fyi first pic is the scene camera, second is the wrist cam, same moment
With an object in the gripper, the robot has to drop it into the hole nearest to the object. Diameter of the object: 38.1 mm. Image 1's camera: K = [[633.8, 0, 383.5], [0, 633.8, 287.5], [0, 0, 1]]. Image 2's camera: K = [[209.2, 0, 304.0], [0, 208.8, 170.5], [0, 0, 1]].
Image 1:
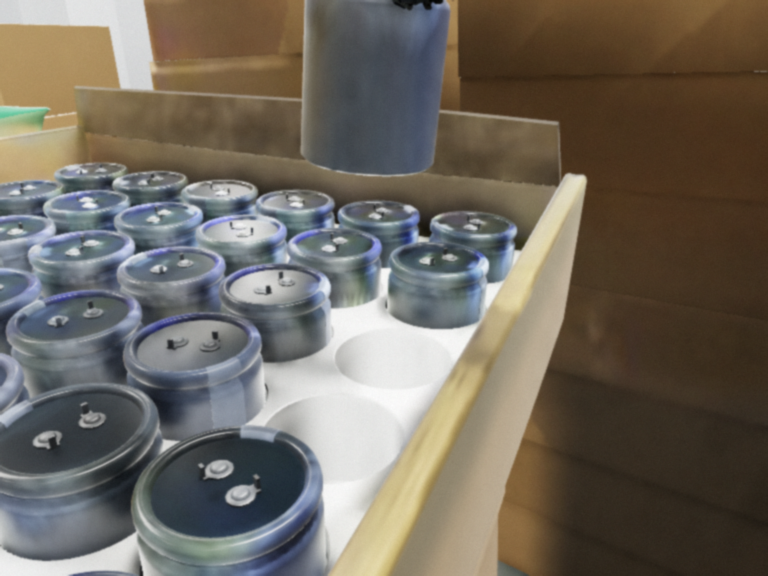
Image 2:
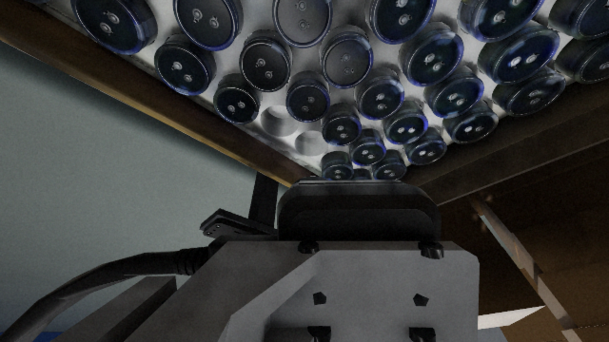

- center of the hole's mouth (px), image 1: (392, 356)
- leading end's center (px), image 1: (367, 160)
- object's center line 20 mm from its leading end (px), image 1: (372, 88)
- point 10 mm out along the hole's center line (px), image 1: (393, 330)
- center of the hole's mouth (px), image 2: (311, 144)
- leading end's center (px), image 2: (312, 187)
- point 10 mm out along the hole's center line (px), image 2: (311, 150)
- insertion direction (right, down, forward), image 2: [0.00, -0.76, 0.64]
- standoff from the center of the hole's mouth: 67 mm
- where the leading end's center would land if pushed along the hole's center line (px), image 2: (311, 138)
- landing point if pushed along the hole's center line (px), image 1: (365, 361)

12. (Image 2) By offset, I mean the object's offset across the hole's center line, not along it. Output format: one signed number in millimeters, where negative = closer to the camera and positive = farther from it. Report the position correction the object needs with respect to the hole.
10

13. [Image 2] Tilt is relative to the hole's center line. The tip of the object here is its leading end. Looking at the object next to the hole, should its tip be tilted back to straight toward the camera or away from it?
Its tip should be tilted back away from the camera.

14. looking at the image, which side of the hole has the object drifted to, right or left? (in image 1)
left

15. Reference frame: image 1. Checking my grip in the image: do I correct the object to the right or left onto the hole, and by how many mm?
Right, 9 mm
